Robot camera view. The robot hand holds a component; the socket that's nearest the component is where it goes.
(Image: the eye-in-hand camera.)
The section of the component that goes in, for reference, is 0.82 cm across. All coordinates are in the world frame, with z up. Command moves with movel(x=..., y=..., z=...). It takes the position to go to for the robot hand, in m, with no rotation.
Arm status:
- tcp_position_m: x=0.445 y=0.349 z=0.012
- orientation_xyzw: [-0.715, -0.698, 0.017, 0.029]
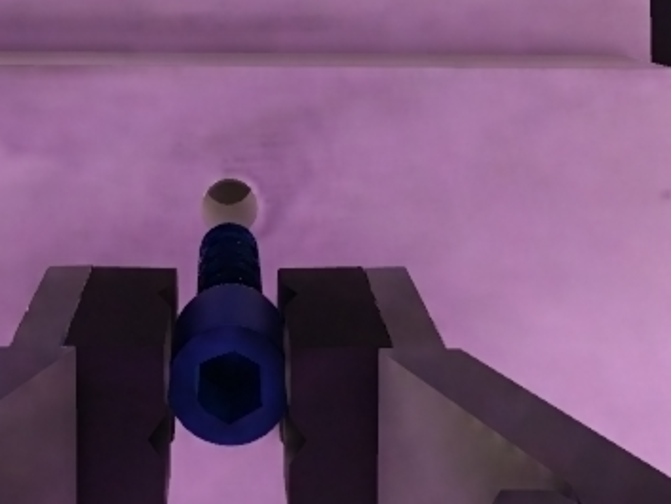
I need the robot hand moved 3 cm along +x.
movel(x=0.475, y=0.349, z=0.012)

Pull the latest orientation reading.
[-0.715, -0.698, 0.017, 0.029]
